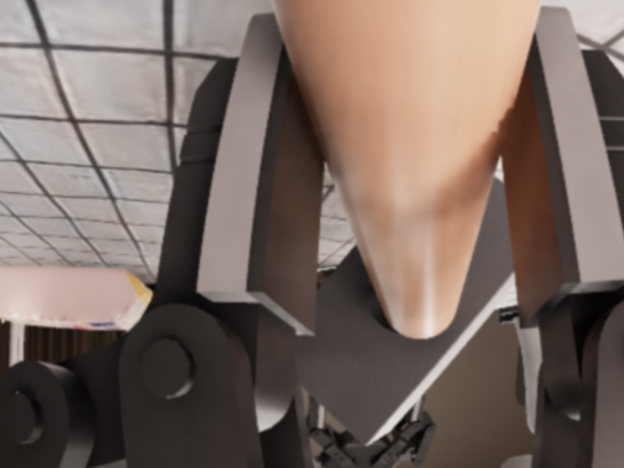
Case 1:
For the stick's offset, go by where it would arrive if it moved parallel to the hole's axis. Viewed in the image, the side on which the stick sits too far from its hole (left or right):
Right
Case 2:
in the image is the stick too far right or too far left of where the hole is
too far right
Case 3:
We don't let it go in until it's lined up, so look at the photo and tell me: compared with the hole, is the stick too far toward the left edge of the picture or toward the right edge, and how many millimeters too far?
Toward the right edge, 6 mm
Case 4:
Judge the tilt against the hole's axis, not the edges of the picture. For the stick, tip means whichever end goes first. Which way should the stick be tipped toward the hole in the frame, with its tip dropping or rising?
rising
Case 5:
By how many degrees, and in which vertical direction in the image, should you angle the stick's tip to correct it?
6° up
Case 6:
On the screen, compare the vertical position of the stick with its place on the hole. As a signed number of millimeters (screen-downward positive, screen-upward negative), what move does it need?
-4 mm
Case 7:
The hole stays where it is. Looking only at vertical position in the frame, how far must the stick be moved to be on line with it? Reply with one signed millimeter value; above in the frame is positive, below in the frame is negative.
+4 mm
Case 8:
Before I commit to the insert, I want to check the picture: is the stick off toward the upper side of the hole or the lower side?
It's off toward the lower side in the picture.
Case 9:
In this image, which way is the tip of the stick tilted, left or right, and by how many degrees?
Left, 9 degrees
